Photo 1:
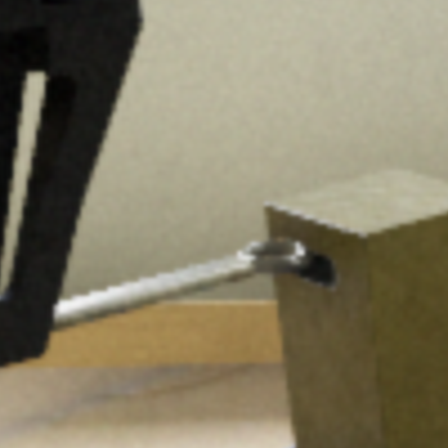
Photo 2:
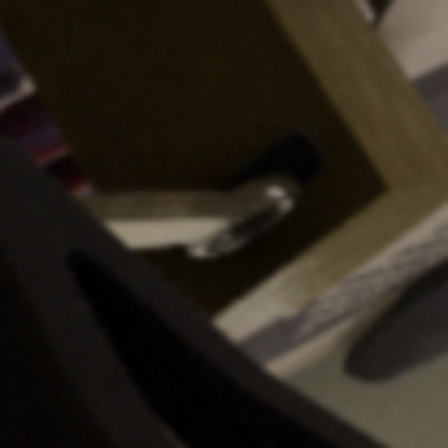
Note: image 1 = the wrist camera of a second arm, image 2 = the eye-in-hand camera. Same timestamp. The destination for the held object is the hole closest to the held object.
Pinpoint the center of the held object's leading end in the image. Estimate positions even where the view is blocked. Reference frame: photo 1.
(305, 248)
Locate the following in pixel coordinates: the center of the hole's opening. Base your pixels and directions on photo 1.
(308, 265)
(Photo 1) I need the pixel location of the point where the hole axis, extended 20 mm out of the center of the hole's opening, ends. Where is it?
(239, 285)
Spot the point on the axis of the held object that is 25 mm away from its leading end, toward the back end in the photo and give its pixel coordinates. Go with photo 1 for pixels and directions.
(217, 272)
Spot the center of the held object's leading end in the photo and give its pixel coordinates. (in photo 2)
(268, 214)
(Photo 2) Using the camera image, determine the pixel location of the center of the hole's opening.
(258, 186)
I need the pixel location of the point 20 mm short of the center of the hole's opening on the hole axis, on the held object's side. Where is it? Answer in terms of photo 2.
(192, 190)
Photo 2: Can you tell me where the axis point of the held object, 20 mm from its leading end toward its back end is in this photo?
(205, 218)
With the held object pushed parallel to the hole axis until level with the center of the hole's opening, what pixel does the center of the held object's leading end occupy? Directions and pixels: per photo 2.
(270, 214)
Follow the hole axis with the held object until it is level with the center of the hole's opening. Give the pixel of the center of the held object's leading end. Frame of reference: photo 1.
(308, 247)
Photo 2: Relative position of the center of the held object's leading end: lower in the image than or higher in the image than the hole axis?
Lower
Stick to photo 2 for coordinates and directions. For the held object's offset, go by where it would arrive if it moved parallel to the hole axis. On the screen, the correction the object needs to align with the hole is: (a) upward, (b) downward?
(a) upward
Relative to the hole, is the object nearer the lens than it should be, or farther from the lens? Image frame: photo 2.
Nearer
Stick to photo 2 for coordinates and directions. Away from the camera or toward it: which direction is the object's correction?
Away from the camera.
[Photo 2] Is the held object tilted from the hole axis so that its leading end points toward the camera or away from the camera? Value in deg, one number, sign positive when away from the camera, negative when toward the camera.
1
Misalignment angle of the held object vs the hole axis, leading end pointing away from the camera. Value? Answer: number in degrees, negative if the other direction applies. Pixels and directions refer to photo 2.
1
